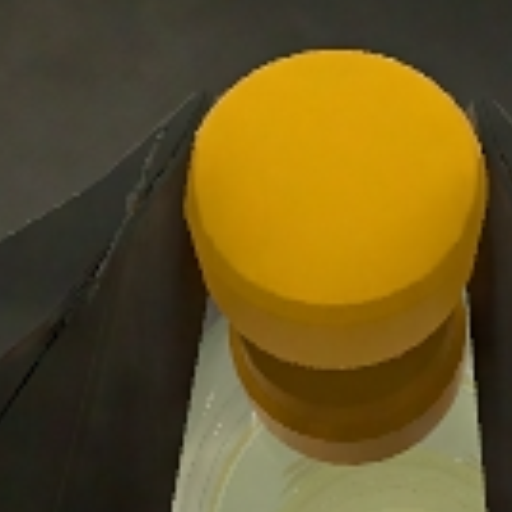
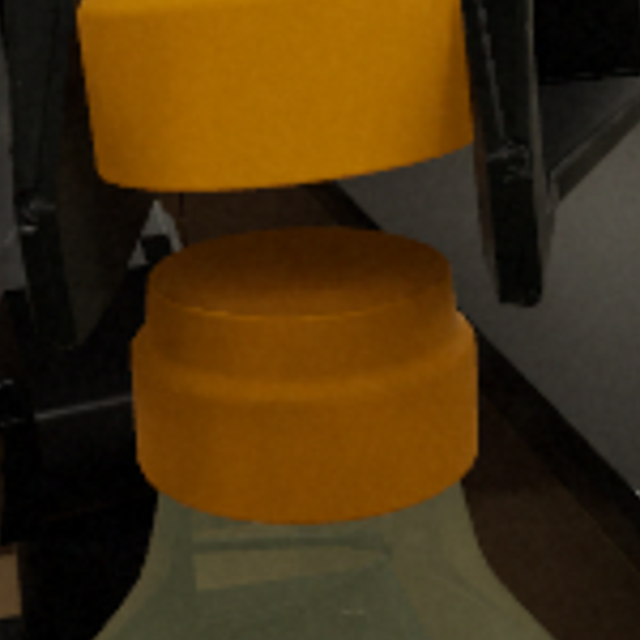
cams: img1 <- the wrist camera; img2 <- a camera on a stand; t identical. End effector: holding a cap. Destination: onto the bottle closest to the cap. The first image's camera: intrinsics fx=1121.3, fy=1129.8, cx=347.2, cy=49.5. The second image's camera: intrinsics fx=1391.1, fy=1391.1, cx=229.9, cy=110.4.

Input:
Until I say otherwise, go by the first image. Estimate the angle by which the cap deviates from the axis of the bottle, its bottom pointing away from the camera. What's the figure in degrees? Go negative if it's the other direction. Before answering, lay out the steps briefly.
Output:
Bottom at [337, 231]
10 mm back along its center line: [335, 193]
If it were straight, that would be at [330, 190]
The difference has a component of 4.6 px towards the camera
At about 8.0 px/mm, that's 4.6 / 8.0 = 0.6 mm
Its upper end leans asin(0.6 / 10) = 3° that way, so its bottom points away from the camera
Final answer: 3
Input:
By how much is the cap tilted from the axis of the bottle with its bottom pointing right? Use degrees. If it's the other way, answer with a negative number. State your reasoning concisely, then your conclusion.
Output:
Bottom at [337, 231]
10 mm back along its center line: [335, 193]
If it were straight, that would be at [330, 190]
The difference has a component of 4.7 px right
At about 9.04 px/mm, that's 4.7 / 9.04 = 0.5 mm
Its upper end leans asin(0.5 / 10) = 3° that way, so its bottom points left
Final answer: -3
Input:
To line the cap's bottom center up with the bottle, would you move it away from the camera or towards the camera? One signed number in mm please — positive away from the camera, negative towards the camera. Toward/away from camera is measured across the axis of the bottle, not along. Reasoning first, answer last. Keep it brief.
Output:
The first image: bottom at [337, 231], bottle at [343, 298]
The second image: bottom at [289, 149], bottle at [297, 265]
Let g be the gap along the axis, d the offset away from the first image's camera, and s the offset to the right in the first image
s ≈ 0.5 mm
In the first image it looks 7.6 mm out along the axis: 0.41 g + 0.91 d = 7.6
In the second image it looks 9.9 mm out along the axis: 0.95 g - 0.3 d - 0.03 s = 9.9
Solving: g = 11.4 mm, d = 3.2 mm
Final answer: -3.2
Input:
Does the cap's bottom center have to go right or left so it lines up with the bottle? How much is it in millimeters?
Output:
left, 0.5 mm
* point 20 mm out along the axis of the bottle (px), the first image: [330, 223]
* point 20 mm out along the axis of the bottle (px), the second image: [285, 44]
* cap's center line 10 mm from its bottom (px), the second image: [275, 33]
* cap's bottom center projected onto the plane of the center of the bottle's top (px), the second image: [296, 277]
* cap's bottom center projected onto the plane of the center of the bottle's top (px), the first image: [343, 273]
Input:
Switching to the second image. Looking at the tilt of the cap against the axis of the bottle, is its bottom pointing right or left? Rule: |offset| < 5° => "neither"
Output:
neither
